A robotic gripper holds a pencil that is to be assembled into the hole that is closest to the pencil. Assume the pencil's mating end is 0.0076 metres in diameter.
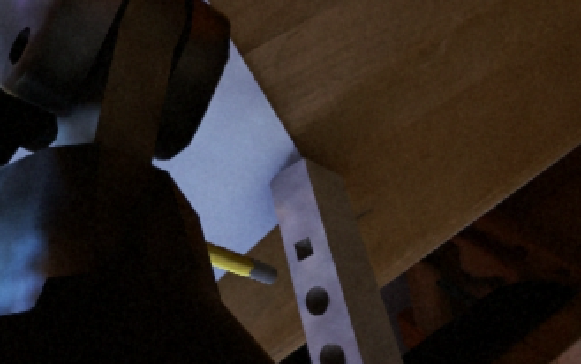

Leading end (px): x=271, y=275
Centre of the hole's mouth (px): x=317, y=300
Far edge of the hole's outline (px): x=305, y=296
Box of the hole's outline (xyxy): [305, 286, 329, 315]
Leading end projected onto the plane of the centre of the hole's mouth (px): x=323, y=293
